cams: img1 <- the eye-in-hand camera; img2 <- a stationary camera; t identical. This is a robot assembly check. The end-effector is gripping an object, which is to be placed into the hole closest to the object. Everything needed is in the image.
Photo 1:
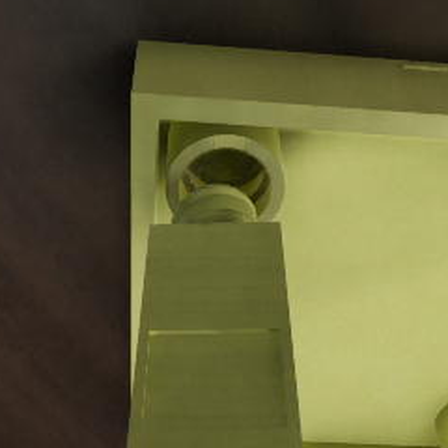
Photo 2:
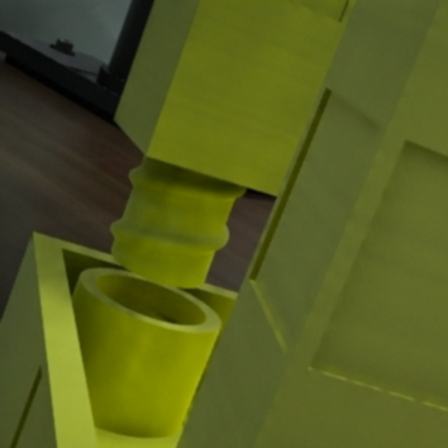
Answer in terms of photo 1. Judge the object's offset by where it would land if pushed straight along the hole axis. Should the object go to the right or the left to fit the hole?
It should go to the right.
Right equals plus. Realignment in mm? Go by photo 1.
2 mm
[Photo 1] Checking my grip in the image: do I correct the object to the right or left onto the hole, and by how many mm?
Right, 2 mm
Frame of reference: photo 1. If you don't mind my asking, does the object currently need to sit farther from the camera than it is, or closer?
closer
